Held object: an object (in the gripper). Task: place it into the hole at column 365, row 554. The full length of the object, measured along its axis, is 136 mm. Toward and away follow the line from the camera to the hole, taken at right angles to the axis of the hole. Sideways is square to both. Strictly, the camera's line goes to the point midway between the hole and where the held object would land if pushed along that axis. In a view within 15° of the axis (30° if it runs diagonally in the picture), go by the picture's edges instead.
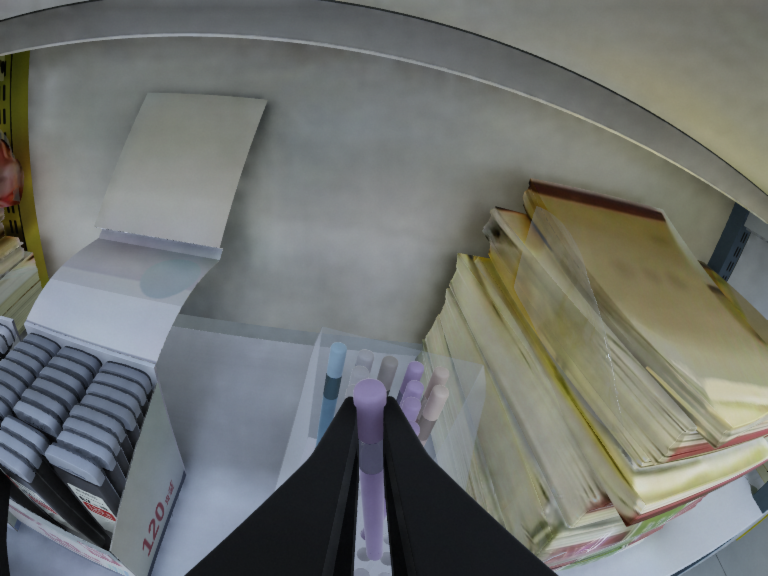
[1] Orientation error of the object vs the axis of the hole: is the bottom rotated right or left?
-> right
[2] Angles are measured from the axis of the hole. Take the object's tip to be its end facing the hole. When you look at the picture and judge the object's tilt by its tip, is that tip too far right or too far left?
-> The tip is too far right.
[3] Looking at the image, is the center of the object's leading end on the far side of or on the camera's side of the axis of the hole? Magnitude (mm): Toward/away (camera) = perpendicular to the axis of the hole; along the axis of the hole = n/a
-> camera's side, 4.5 mm
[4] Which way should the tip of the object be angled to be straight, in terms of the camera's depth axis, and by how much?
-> Toward the camera, 6°
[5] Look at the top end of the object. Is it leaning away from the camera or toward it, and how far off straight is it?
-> Toward the camera, 6 degrees
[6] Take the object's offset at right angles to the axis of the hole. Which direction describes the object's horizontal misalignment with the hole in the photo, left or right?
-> Right
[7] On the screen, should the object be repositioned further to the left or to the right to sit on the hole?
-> It should be repositioned further to the left.
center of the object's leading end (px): [374, 554]
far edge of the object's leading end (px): [378, 548]
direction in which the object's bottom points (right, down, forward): [-0.01, 0.85, 0.53]
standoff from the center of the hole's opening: 18.0 mm
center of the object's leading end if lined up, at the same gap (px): [370, 544]
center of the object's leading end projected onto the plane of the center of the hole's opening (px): [368, 563]
